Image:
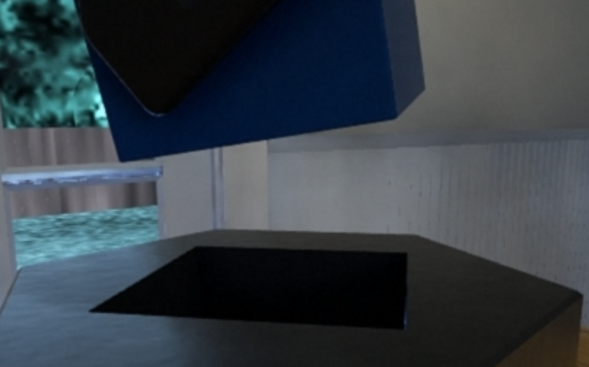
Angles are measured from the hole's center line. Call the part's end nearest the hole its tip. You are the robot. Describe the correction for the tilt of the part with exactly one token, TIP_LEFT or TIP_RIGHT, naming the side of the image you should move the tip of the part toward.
TIP_LEFT

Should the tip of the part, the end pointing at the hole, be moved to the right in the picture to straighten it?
No

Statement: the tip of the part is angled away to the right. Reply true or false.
true

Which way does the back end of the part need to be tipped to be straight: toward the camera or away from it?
The back end needs to be tipped away from the camera.

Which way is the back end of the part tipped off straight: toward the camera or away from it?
The back end is tipped toward the camera.

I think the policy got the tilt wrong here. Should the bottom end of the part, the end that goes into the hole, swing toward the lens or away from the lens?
toward

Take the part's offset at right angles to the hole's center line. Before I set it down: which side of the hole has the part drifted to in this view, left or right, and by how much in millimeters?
Right, 2.3 millimeters

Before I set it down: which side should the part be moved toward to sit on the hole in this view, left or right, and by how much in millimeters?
Left, 2.3 millimeters
